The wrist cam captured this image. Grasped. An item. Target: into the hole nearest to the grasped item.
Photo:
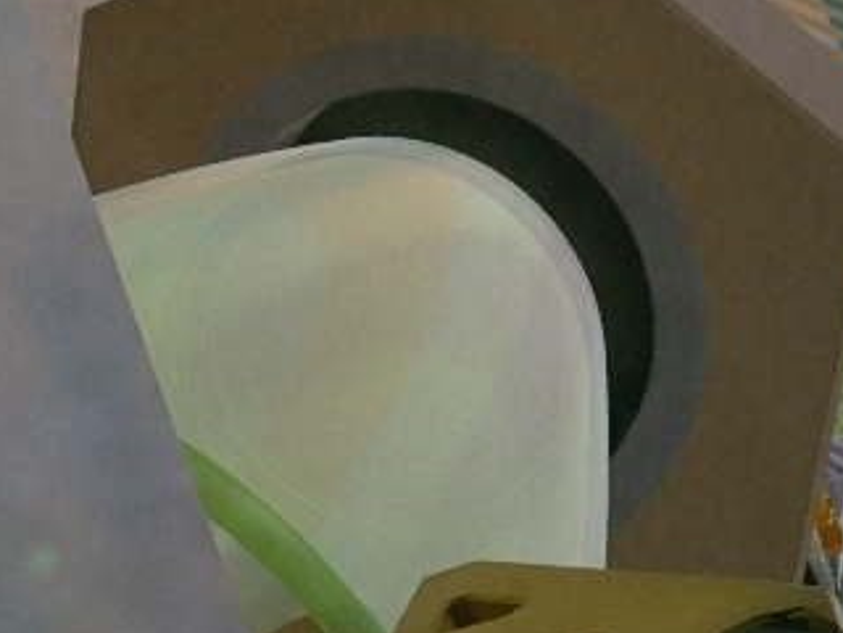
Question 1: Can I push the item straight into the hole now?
No. Tilt the item's back end 3 degrees left and 3 degrees toward the bottom of the picture, pivoting on its leading end. Then push it straight in.
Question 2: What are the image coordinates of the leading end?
(390, 347)
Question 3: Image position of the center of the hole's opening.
(423, 313)
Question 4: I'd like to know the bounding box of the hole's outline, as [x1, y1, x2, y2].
[211, 87, 653, 531]
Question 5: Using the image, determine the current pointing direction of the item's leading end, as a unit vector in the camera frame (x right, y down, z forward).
[0.27, -0.12, 0.96]
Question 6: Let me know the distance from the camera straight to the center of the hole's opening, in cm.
26.9 cm
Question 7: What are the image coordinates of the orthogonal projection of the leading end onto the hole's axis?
(390, 351)
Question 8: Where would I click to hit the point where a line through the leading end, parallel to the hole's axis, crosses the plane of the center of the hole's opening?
(423, 310)
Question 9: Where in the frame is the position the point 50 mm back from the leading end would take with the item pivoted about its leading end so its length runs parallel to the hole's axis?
(257, 495)
